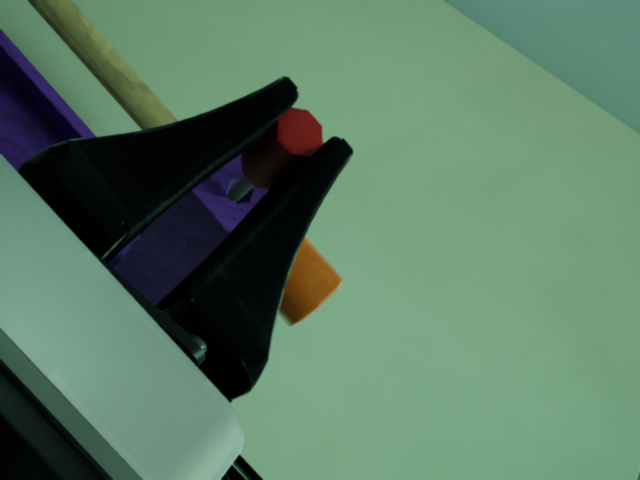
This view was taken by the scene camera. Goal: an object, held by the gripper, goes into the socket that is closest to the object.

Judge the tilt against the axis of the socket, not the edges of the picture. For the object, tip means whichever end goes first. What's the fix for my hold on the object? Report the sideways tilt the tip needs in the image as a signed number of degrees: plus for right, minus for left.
4°
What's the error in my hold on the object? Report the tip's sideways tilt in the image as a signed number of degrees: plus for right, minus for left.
-4°
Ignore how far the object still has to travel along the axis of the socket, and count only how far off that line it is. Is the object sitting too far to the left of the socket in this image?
Yes
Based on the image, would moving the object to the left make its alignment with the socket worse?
Yes
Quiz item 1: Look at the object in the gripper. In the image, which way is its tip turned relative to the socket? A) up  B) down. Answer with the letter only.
B
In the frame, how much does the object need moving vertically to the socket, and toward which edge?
2.9 mm, toward the top edge
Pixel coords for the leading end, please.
(231, 197)
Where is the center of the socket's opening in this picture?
(240, 191)
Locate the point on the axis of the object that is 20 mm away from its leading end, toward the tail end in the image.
(257, 172)
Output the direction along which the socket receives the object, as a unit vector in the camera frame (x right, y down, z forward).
[-0.36, 0.24, 0.90]
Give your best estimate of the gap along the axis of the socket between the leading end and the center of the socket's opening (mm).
1.9
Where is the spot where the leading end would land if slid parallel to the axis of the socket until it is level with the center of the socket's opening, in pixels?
(229, 199)
